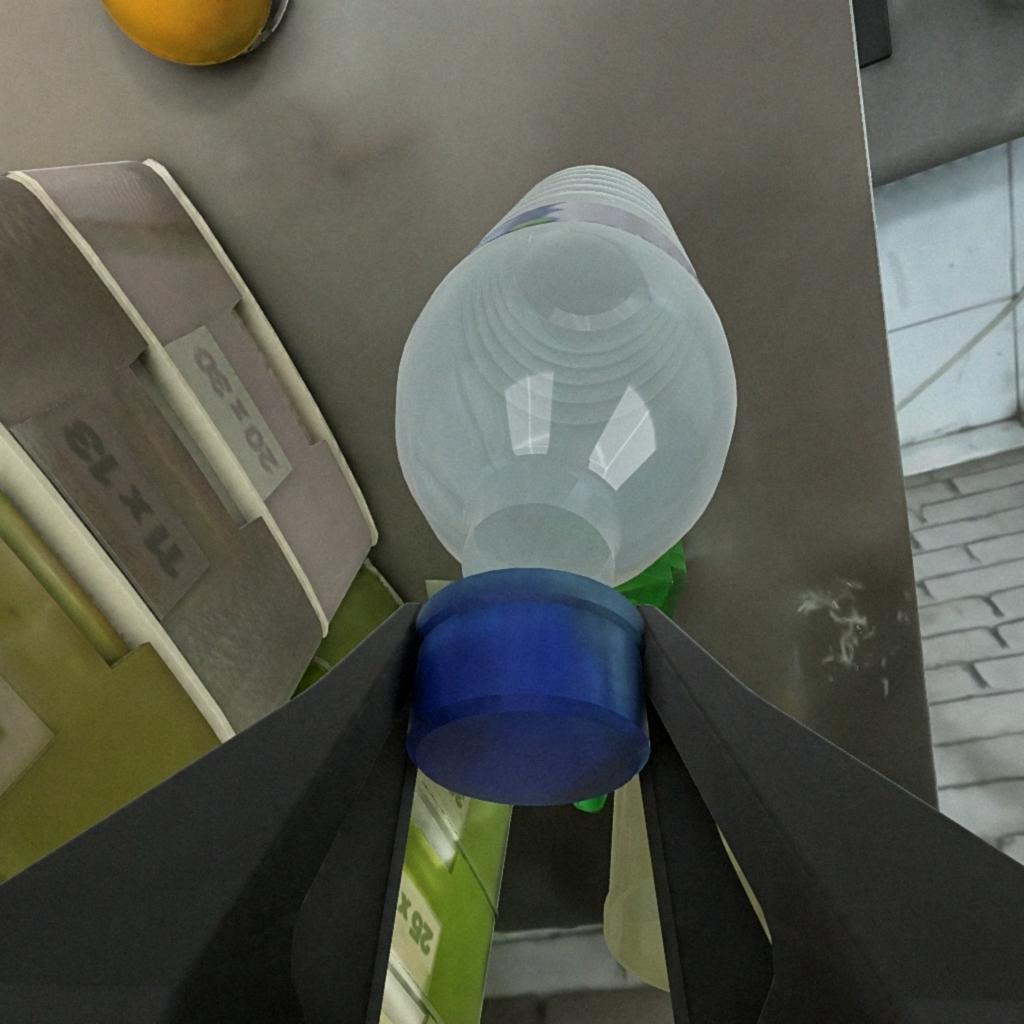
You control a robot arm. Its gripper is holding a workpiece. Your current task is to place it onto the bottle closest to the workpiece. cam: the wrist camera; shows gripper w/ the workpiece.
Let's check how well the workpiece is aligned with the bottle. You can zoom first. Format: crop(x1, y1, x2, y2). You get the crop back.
crop(330, 430, 770, 870)
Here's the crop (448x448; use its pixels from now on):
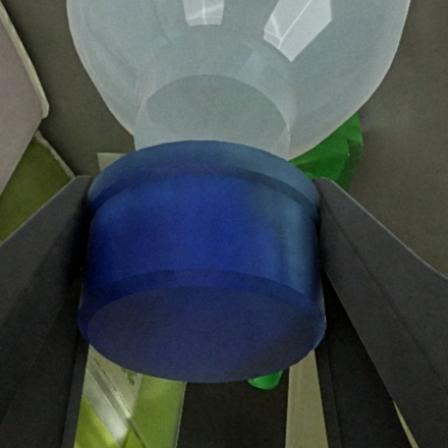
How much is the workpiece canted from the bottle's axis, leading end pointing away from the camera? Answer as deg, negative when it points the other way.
-17
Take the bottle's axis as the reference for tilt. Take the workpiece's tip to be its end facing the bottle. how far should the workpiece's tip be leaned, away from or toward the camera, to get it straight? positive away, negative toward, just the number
+17°
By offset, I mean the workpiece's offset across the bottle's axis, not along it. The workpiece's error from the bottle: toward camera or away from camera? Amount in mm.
Away from camera, 3.5 mm.
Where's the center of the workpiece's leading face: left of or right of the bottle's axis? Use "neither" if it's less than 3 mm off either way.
neither
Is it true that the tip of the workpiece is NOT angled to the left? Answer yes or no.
no
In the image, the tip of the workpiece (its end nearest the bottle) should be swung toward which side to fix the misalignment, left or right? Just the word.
right
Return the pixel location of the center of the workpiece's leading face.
(203,212)
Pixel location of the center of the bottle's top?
(210,143)
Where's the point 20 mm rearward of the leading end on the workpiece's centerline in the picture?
(200,339)
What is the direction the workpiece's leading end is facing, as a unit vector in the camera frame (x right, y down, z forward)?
[0.03, -0.73, 0.68]
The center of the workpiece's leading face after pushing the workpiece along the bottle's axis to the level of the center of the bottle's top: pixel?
(210,160)
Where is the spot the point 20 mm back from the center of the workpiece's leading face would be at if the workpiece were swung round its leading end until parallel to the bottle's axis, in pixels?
(187,312)
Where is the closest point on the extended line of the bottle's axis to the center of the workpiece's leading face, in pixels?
(202,193)
